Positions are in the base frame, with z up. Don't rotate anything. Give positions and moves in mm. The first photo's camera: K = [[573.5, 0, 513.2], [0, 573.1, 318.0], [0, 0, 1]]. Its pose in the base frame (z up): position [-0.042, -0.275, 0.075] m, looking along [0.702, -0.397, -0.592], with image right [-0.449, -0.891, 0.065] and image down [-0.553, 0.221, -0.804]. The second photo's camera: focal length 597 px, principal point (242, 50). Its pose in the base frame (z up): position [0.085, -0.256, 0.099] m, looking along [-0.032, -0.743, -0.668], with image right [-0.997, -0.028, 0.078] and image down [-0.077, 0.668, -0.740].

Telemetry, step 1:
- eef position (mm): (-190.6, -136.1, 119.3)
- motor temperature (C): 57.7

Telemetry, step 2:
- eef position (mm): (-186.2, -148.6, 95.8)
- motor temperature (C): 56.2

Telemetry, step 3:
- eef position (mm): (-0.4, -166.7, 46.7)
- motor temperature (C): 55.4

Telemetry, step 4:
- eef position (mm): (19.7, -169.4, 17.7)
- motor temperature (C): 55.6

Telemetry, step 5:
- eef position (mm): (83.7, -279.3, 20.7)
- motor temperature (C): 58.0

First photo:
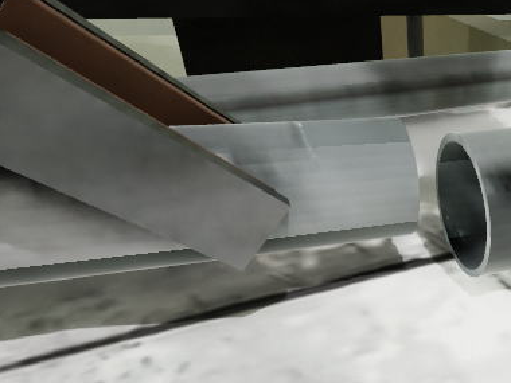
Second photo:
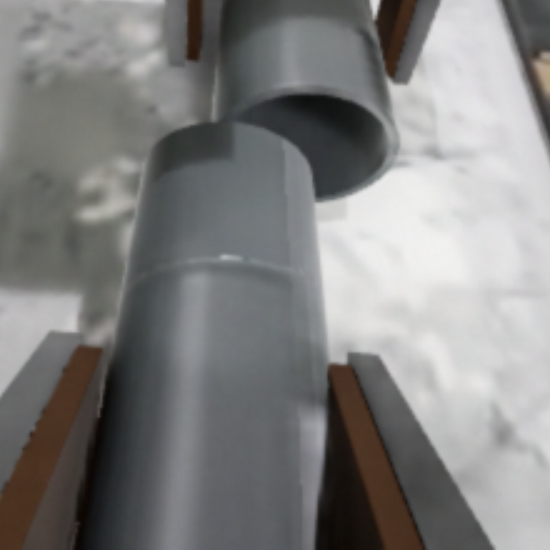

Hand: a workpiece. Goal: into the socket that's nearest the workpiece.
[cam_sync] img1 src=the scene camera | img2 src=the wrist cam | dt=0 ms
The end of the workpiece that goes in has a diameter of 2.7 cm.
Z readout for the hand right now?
20.7 mm
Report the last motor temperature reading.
58.0 C
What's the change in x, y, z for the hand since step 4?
(64.0, -109.9, 3.0)
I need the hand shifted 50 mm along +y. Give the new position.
(83.7, -229.3, 20.7)
